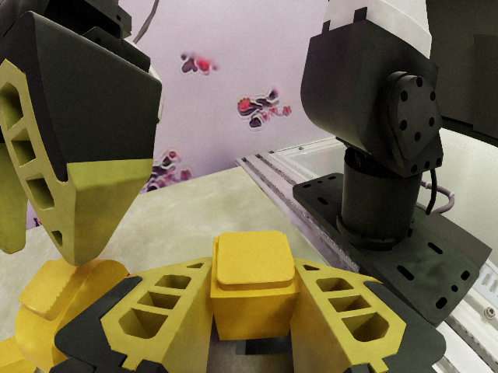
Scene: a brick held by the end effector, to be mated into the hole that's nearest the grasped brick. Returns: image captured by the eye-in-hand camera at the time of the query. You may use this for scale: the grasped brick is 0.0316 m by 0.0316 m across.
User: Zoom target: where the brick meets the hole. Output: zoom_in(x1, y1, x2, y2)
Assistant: zoom_in(190, 203, 360, 373)
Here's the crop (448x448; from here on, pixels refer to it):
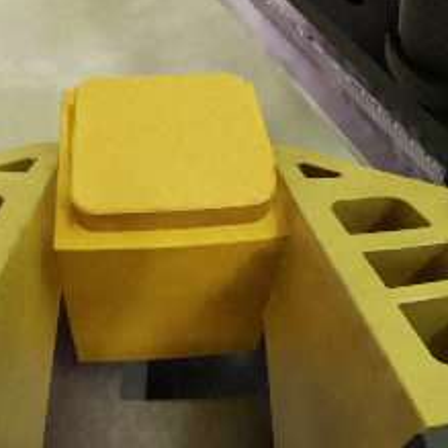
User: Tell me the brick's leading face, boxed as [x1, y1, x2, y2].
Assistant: [78, 217, 256, 362]
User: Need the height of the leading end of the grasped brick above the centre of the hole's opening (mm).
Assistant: 3 mm
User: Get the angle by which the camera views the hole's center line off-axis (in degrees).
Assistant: 27.6 deg
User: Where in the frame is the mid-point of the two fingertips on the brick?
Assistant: [165, 169]
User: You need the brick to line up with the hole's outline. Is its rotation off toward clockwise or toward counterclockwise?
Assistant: It's off toward counterclockwise.
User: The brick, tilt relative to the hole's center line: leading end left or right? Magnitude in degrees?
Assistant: Left, 9.1 deg
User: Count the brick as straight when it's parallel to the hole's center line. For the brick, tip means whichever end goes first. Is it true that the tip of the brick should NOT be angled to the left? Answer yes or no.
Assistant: yes
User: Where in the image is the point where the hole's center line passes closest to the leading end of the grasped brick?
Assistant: [209, 314]
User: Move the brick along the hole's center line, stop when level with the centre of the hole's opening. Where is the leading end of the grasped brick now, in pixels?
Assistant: [163, 294]
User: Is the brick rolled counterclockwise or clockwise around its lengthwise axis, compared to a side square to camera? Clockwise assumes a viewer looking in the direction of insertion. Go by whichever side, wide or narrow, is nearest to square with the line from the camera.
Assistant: Counterclockwise
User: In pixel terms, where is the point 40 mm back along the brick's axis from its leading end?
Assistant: [166, 149]
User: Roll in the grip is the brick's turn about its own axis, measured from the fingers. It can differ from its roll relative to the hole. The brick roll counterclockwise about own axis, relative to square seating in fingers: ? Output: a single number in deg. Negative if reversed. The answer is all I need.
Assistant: 5.3
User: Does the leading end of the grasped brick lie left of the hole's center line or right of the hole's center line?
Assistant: Left
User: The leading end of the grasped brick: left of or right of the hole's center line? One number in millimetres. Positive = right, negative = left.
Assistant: -7
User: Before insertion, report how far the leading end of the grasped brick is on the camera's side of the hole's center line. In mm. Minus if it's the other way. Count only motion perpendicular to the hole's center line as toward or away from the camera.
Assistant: -9
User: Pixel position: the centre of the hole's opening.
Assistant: [211, 321]
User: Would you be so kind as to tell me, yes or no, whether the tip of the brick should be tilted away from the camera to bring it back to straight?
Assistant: No
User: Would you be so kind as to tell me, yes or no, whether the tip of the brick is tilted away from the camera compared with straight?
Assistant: Yes
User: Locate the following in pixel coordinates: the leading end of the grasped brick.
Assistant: [161, 286]
